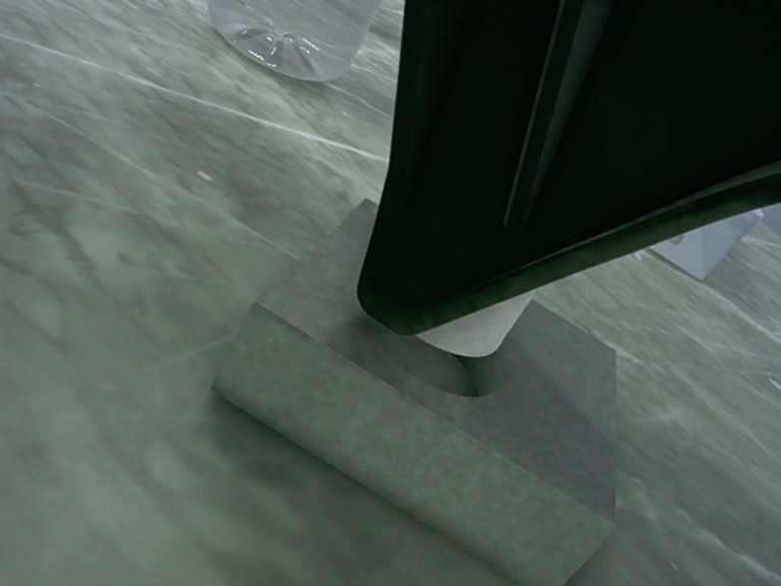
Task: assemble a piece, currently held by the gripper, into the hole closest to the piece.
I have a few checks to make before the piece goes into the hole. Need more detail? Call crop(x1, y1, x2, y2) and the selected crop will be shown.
crop(340, 160, 600, 420)
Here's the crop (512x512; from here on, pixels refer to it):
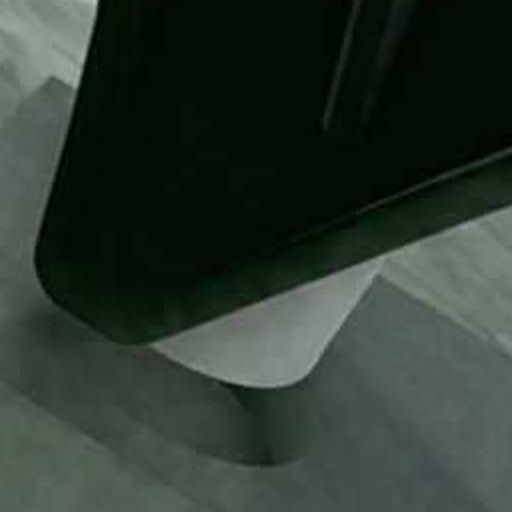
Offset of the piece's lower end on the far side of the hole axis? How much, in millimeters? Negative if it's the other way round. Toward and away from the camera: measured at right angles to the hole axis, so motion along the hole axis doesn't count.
7.6
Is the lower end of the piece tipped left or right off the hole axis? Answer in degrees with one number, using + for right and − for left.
-0.2
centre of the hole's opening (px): (185, 351)
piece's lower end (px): (190, 286)
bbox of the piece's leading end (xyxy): [59, 194, 315, 388]
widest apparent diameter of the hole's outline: 318 px
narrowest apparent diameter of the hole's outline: 153 px
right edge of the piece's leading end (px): (313, 365)
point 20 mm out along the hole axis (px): (288, 193)
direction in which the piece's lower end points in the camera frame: [-0.45, 0.75, 0.48]
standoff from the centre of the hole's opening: 2.6 mm
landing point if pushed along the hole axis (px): (178, 305)
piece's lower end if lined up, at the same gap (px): (197, 332)
